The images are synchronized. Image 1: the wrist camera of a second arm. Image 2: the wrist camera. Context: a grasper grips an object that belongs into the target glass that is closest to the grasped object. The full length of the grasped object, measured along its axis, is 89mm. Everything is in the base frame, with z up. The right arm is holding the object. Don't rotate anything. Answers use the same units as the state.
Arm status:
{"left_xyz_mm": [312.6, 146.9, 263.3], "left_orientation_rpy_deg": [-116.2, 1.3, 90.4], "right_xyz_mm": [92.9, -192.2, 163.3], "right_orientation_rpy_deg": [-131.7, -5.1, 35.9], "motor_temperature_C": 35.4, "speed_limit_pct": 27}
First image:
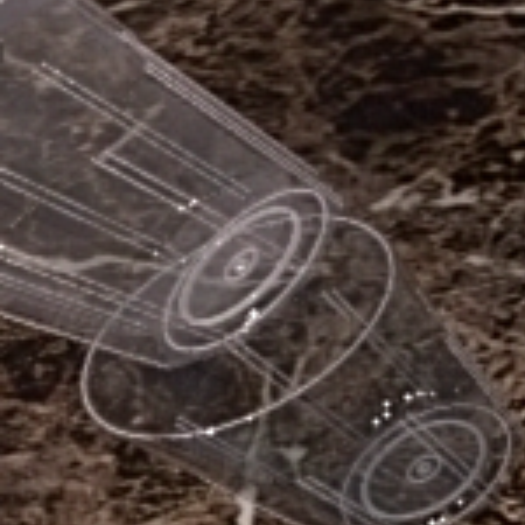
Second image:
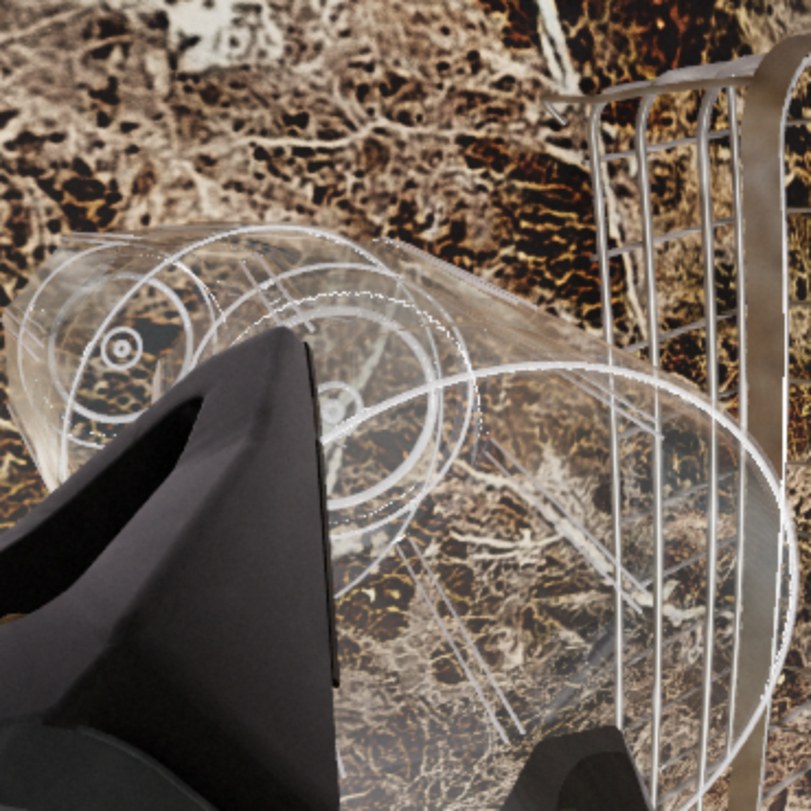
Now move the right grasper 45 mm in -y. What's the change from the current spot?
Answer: [0.0, -45.0, 0.0]

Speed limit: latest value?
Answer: 27%
